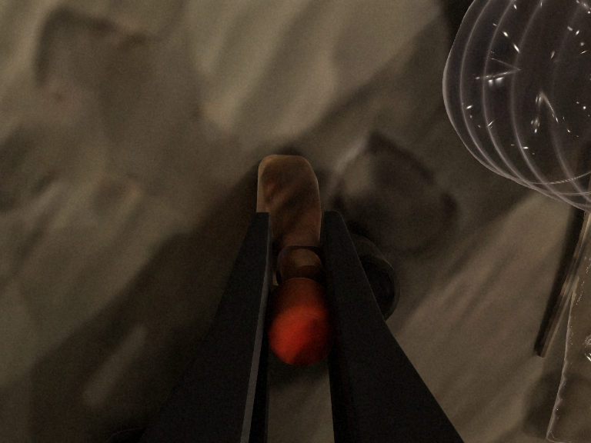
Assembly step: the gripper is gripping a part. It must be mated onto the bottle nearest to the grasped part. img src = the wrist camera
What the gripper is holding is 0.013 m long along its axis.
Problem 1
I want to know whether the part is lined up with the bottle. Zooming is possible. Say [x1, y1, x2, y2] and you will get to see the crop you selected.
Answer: [260, 240, 380, 360]
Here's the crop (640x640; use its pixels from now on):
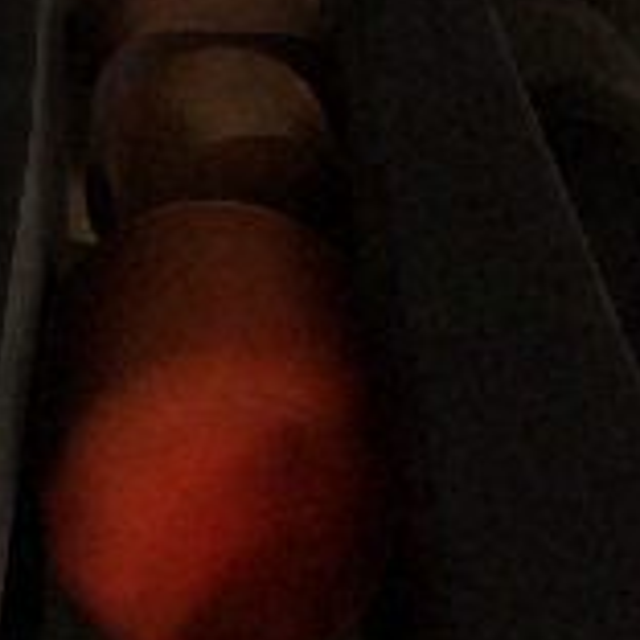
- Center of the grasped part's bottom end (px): (209,345)
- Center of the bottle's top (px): (249,248)
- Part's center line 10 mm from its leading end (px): (218,477)
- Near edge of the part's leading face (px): (163,194)
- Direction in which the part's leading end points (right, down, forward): [-0.02, -0.30, 0.95]
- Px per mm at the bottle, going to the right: 26.3
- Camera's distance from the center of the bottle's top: 10.7 cm
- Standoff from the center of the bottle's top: 3.0 mm
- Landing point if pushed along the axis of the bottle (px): (199,310)
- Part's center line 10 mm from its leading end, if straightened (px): (246,478)
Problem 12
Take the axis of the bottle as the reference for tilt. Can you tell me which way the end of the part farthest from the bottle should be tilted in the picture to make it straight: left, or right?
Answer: Right
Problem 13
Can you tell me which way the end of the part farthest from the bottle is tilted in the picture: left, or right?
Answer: Left
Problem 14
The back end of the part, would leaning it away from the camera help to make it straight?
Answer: Yes
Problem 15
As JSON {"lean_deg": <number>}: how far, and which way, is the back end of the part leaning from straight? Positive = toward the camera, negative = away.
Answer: {"lean_deg": 1.9}
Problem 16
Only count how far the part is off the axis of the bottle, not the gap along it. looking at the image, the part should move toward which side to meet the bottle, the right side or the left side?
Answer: the right side
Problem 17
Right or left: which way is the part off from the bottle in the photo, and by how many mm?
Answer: Left, 2.5 mm
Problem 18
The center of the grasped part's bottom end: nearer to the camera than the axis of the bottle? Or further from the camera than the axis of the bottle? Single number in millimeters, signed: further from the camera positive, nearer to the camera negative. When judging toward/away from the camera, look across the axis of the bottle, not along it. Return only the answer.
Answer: 1.9
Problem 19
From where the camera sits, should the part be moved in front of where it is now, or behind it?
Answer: in front
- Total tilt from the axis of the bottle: 5.5 deg
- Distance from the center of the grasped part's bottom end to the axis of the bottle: 3.1 mm
